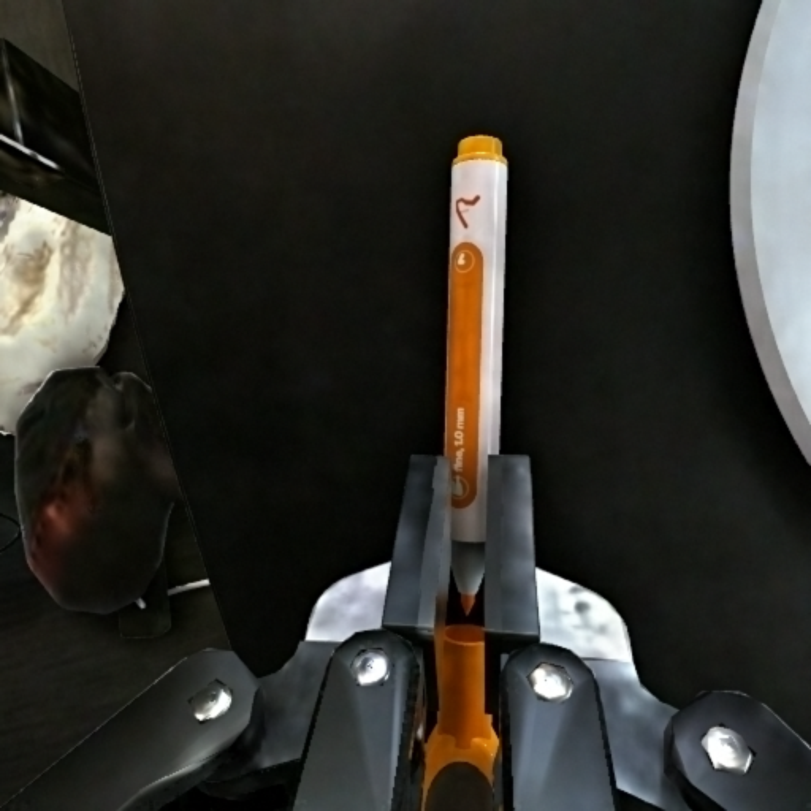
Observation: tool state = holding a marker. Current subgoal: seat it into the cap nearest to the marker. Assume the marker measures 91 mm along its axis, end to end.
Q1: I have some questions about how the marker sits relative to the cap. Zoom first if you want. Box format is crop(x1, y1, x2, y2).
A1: crop(370, 500, 600, 730)
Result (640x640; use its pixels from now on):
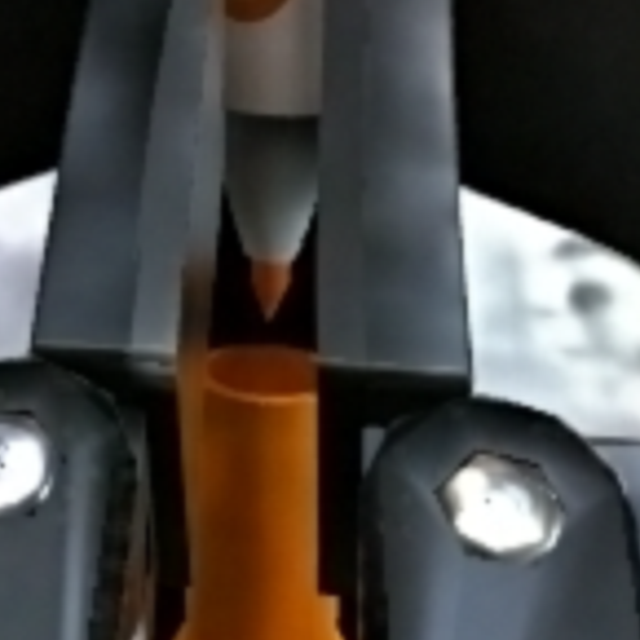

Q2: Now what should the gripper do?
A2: Move the marker 0.23 cm toward the camera. Then slide it straight in.
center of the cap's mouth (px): [266, 371]
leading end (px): [268, 324]
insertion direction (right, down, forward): [-0.02, 1.00, 0.02]
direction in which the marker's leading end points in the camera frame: [-0.02, 1.00, 0.04]
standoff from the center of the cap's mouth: 0.24 cm
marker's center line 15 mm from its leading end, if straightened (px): [273, 110]
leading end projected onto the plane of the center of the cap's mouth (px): [267, 358]
